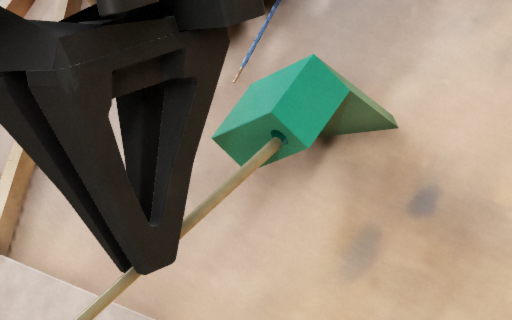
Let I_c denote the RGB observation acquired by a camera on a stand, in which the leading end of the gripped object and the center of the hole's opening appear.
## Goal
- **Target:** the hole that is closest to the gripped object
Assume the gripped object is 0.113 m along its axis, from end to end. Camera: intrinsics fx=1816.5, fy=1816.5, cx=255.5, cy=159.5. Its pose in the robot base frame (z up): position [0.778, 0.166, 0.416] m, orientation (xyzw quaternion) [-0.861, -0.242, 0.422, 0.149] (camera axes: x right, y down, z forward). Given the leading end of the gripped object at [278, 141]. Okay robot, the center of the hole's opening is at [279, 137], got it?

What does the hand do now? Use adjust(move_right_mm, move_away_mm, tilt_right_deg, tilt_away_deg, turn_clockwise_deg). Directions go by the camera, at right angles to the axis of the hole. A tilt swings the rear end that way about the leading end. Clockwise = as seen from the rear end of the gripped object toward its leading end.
adjust(-0.5, -1.8, 9, 7, 0)
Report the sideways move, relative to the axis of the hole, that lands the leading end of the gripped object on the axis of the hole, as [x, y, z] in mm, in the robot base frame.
[1.1, 0.8, 1.3]
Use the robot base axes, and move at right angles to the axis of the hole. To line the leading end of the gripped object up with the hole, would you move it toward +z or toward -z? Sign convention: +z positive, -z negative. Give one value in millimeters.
1
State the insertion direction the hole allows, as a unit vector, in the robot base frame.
[-0.31, 0.90, -0.30]
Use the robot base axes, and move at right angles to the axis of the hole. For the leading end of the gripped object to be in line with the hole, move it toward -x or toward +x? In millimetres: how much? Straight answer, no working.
+x, 1 mm
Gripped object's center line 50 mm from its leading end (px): [186, 225]
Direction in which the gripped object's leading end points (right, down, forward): [0.61, -0.56, 0.56]
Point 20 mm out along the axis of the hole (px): [249, 179]
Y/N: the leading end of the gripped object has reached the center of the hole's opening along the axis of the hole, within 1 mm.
Yes
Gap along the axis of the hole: 0 mm
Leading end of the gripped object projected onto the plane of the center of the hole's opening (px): [279, 140]
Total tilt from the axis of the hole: 12°
